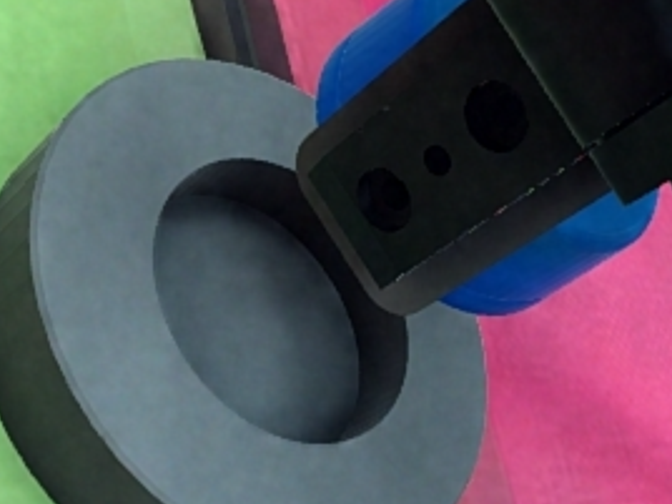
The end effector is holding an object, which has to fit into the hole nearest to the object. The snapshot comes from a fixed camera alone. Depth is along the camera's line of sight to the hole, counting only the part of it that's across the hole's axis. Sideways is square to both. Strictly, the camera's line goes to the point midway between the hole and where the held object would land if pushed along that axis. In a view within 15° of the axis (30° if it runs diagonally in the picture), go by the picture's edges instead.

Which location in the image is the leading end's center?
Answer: [441, 172]

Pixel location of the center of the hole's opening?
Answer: [289, 296]

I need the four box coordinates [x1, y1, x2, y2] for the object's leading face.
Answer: [310, 32, 555, 318]

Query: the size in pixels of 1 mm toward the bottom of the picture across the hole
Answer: 7.2

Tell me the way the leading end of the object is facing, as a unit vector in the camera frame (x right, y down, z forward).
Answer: [-0.62, 0.40, 0.67]

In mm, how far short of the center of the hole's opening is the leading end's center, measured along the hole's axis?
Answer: 30.3 mm

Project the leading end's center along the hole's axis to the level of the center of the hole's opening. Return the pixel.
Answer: [297, 273]

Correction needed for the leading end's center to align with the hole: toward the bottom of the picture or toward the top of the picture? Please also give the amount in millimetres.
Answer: 2.0 mm down

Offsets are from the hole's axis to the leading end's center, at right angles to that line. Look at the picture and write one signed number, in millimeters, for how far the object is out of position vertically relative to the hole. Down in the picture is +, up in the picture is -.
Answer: -2.0 mm

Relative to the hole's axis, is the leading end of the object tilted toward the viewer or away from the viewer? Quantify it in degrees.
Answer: 0°

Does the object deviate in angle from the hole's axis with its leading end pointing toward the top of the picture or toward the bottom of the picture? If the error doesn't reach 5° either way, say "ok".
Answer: ok

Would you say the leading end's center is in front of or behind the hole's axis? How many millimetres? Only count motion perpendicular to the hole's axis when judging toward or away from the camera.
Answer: 4.1 mm behind

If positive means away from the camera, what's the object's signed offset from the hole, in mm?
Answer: +4.1 mm
